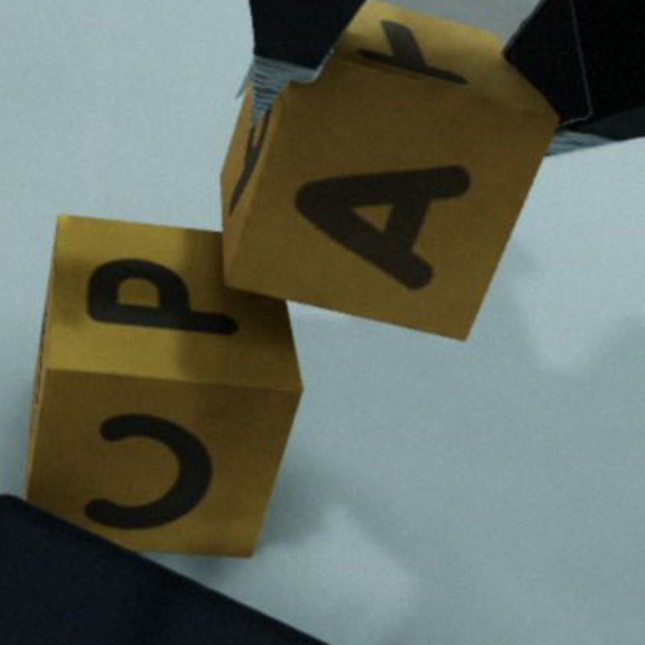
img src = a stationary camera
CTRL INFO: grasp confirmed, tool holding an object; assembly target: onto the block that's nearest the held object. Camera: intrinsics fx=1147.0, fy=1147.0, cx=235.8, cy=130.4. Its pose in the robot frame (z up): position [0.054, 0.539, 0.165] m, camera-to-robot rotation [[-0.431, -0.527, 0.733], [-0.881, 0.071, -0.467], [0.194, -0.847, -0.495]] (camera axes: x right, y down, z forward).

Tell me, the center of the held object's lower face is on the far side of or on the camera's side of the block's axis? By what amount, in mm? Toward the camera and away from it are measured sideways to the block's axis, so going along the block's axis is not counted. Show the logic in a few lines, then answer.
Lower end at (333, 252), block at (172, 294)
Gap along the axis ≈ 9.8 mm
Pushed straight on, it lands at (322, 288)
Its miss has a component of 43.7 px away from the camera
Scale that way ≈ 2.89 px/mm
Offset = 43.7 / 2.89 = 15.1 mm
Final answer: 15.1 mm to the far side
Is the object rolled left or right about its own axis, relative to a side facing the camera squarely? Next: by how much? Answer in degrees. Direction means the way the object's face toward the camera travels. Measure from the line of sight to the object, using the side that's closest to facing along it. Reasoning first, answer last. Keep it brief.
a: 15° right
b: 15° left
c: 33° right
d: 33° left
Across its lower end, its midline runs from (221, 226) to (441, 278)
Square to the camera, that would run from (224, 213) to (443, 293)
So it's rolled about 15° right
Final answer: a
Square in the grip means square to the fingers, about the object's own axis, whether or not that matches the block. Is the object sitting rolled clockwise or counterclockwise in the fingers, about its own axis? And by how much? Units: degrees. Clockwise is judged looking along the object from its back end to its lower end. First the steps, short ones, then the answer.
Across its lower end, its midline runs from (221, 226) to (441, 278)
Square in the fingers, that would run from (222, 232) to (438, 272)
So it's rolled about 6° clockwise
Final answer: 6° clockwise
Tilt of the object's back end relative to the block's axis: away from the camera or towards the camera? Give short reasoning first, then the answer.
Lower end at (333, 252)
30 mm back along its center line: (378, 127)
If it were straight, that would be at (368, 133)
The difference has a component of 10.1 px away from the camera
At about 2.35 px/mm, that's 10.1 / 2.35 = 4.3 mm
Its back end leans asin(4.3 / 30) = 8° that way, so its lower end points towards the camera
Final answer: Away
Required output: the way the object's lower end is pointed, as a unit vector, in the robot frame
[-0.08, 0.13, -0.99]
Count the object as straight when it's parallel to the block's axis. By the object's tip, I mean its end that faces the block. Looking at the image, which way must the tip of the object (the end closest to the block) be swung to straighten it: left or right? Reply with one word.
right
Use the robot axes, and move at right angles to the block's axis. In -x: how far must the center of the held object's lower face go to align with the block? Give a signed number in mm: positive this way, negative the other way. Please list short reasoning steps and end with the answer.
Move right ≈ -30.4 mm, along [-0.58, -0.81, 0.00]
Move away from the camera ≈ -15.2 mm, along [0.81, -0.58, 0.00]
x: -30.4 × -0.58 + -15.2 × 0.81 = 5.3 mm
Final answer: -5.3
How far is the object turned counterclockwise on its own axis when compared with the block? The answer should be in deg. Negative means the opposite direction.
-5
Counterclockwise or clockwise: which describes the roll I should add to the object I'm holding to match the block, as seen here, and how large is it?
Counterclockwise, 5°.
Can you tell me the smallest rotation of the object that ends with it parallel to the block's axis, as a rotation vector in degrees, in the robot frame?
[-8, -5, 0]
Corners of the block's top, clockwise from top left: (57, 212), (275, 235), (305, 390), (45, 367)
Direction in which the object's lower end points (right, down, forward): [-0.27, 0.89, 0.37]
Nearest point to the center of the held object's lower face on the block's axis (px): (180, 257)
